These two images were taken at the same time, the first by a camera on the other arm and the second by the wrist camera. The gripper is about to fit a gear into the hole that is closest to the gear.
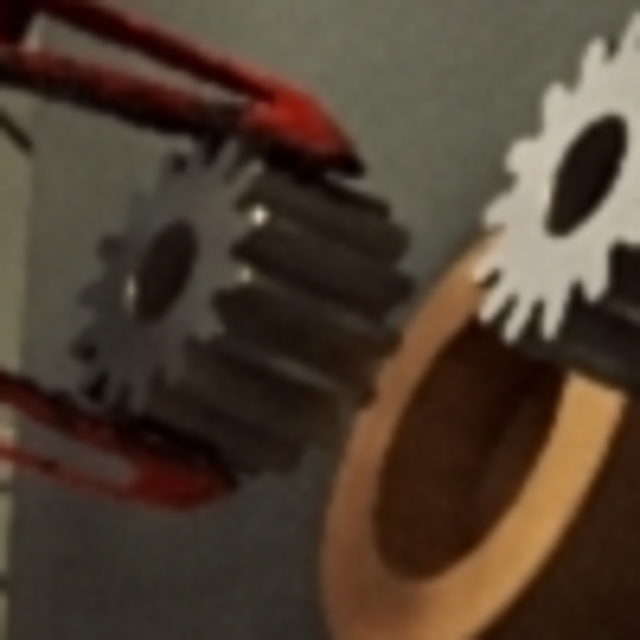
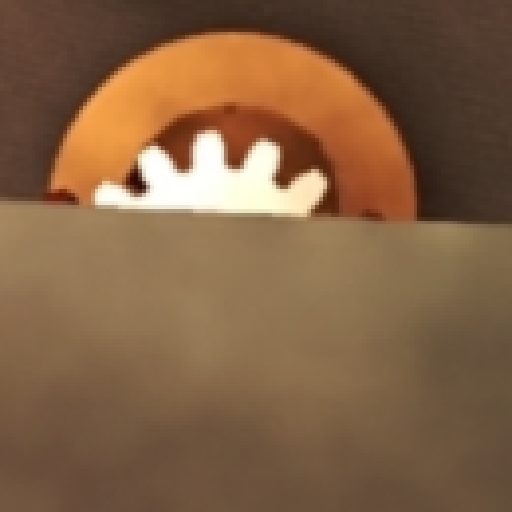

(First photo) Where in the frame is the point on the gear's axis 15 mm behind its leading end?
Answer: (223, 300)
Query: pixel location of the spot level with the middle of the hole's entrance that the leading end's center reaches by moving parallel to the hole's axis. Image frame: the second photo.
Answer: (213, 235)
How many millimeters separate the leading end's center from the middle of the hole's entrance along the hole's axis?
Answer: 24.4 mm
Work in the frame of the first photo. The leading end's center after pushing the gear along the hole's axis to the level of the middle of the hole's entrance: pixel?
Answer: (468, 408)
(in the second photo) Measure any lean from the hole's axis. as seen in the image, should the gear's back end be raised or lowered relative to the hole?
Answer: it should be lowered.
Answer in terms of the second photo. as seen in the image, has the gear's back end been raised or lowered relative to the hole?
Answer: it's been raised.
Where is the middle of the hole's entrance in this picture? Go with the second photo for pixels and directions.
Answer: (233, 221)
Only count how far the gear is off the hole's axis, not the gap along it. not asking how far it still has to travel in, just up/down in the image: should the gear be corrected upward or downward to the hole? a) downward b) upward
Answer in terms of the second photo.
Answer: b
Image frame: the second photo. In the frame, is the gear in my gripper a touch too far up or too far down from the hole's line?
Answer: down
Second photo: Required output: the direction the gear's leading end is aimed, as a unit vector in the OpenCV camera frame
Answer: [0.00, -0.02, 1.00]
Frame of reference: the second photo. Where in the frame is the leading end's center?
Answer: (213, 266)
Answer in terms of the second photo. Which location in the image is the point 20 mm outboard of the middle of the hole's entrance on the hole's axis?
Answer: (235, 243)
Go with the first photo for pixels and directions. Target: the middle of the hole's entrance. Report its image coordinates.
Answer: (467, 434)
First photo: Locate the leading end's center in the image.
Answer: (313, 339)
